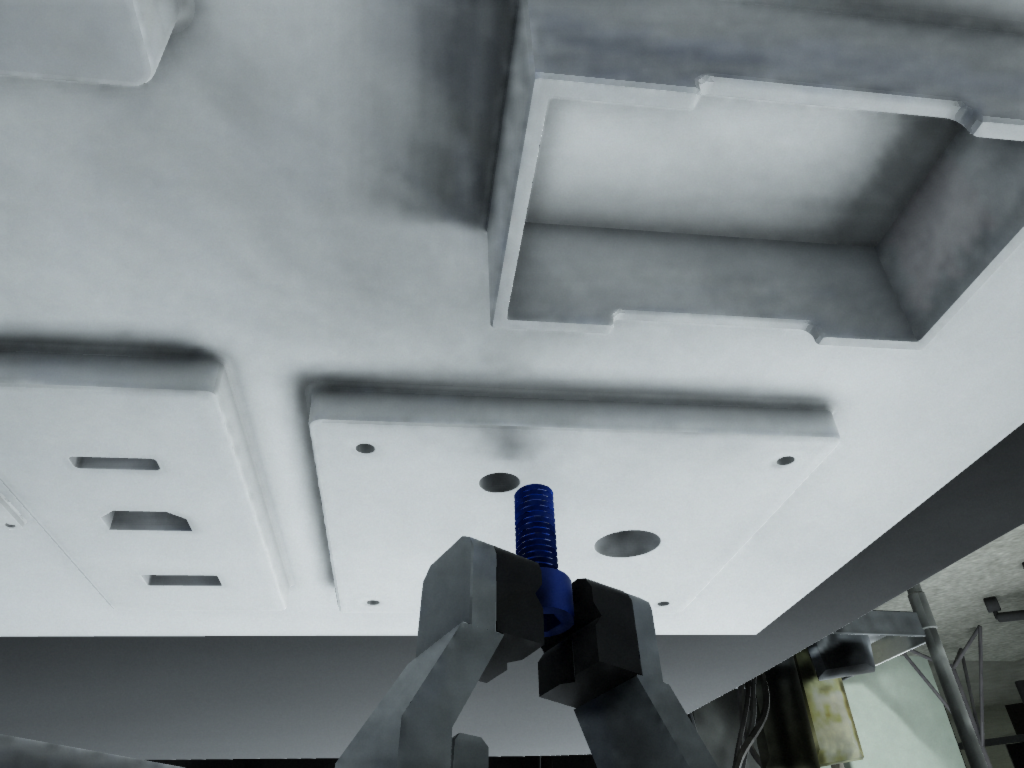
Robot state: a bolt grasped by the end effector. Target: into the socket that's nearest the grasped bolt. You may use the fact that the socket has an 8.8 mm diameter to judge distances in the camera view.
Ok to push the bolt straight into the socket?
Not yet. Swing the bolt's tail end 8° farther from the camera, pivoting on its leading end. Move the bolt 7 mm left and 8 mm farther from the camera. Then slide it straight in.
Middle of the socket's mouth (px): (499, 483)
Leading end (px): (533, 494)
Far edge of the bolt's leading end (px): (533, 505)
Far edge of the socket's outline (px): (500, 492)
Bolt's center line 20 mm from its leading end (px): (537, 581)
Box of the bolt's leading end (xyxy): [514, 482, 553, 505]
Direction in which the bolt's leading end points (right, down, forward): [-0.02, -0.72, 0.69]
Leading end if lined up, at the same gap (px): (500, 513)
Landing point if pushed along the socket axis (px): (531, 463)
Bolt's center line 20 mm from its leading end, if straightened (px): (539, 588)
